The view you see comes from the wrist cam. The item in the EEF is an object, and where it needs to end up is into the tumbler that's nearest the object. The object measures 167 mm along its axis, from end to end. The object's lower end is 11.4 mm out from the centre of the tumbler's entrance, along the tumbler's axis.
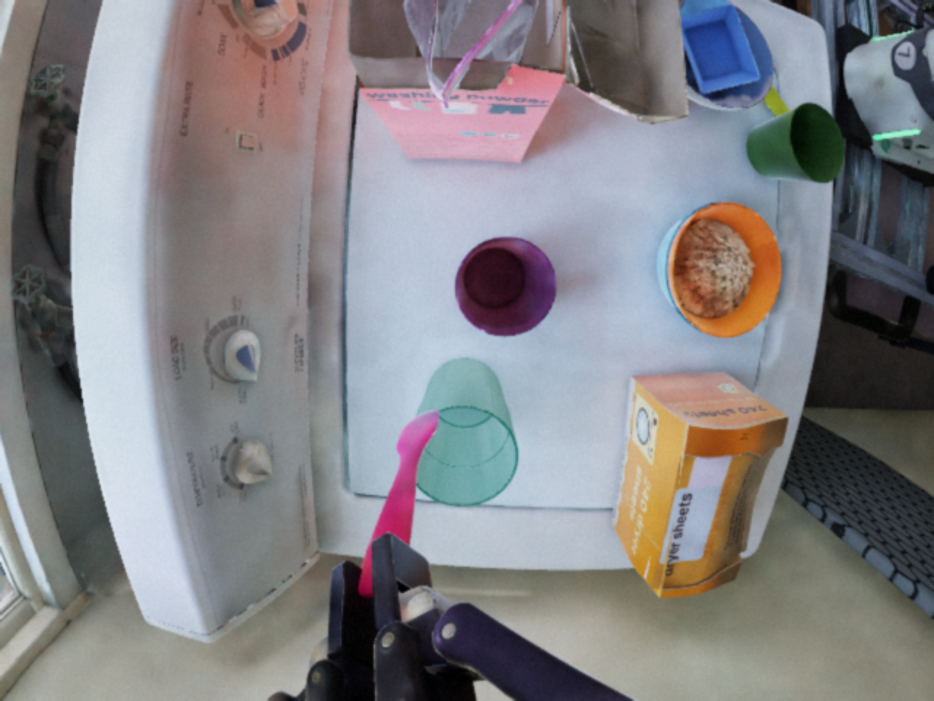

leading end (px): [422, 415]
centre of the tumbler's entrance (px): [461, 458]
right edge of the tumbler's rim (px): [514, 466]
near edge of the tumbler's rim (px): [470, 408]
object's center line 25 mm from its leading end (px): [418, 430]
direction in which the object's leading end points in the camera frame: [0.00, -0.21, 0.98]
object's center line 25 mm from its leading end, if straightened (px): [417, 430]
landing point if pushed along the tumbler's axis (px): [423, 409]
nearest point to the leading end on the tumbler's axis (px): [461, 466]

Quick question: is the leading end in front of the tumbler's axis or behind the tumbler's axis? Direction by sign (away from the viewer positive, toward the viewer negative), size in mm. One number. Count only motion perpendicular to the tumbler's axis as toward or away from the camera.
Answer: -30.9

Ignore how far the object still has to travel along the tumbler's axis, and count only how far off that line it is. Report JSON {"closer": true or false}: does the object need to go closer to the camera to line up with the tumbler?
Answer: {"closer": false}

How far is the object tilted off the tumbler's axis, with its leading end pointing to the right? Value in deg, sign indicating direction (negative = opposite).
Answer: 0
